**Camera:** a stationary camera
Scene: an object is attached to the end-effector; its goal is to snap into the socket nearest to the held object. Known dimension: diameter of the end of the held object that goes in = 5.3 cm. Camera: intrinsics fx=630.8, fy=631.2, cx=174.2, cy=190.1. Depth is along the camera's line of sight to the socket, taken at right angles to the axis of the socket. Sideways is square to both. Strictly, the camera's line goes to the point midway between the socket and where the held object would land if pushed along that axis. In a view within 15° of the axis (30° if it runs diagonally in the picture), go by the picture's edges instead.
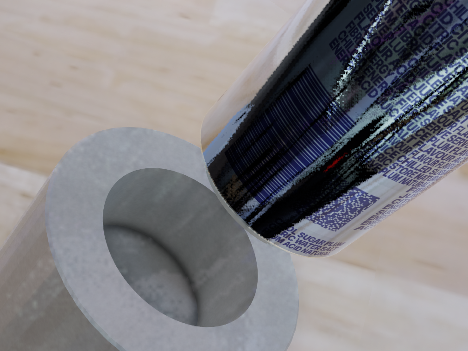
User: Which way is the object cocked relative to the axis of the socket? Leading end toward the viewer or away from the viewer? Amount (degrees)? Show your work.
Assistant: If it were straight, the object would be seen about 56° from end-on
It's seen about 55° from end-on
Its back end leans 56 - 55 = 1° toward the viewer, so its leading end points away from the viewer
Answer: away, 1°
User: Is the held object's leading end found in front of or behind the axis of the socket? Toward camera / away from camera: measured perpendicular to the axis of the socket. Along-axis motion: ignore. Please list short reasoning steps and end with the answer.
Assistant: Leading end at (268, 184), socket at (184, 242)
Gap along the axis ≈ 32.0 mm
Pushed straight in, it lands at (206, 240)
Its miss has a component of 16.6 px away from the viewer
Scale that way ≈ 2.17 px/mm
Offset = 16.6 / 2.17 = 7.6 mm
Answer: behind
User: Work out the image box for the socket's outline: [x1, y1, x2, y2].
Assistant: [102, 168, 257, 326]
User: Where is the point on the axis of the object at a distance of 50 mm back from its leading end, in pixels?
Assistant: (400, 65)
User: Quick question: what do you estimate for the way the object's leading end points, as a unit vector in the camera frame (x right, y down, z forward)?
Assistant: [-0.51, 0.54, 0.66]
